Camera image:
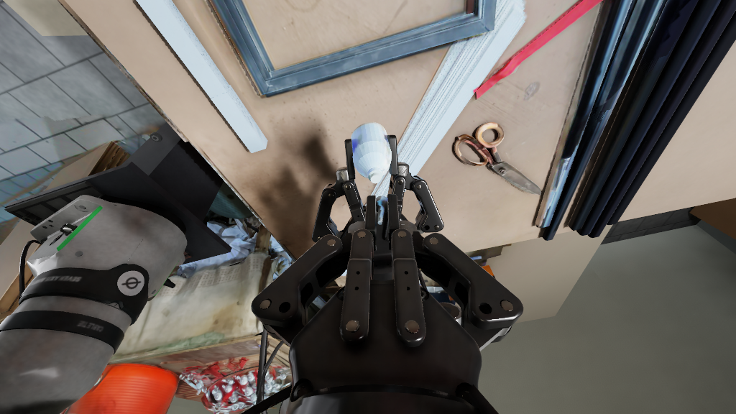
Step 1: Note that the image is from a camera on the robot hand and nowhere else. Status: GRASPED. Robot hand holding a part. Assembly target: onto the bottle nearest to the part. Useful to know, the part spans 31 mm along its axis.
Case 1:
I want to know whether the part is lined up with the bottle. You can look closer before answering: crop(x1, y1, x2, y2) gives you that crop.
crop(330, 140, 450, 260)
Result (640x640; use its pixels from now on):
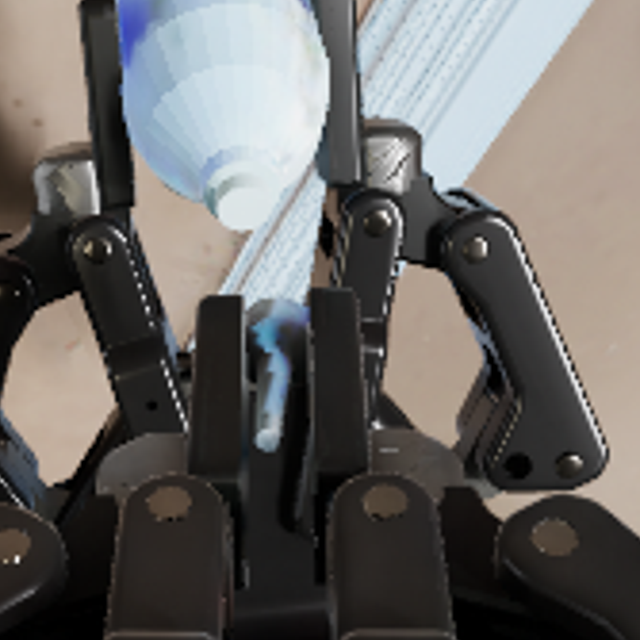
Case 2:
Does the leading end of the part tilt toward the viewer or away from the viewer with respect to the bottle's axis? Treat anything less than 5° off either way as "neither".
Away
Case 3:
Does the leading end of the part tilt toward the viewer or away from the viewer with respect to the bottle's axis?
Away
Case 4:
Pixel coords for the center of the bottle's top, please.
[244, 209]
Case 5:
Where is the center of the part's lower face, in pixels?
[277, 338]
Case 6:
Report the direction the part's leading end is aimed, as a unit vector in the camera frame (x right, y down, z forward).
[0.10, -0.40, 0.91]
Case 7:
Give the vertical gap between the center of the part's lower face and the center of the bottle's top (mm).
30.9
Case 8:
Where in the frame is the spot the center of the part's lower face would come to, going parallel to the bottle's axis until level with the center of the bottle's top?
[254, 207]
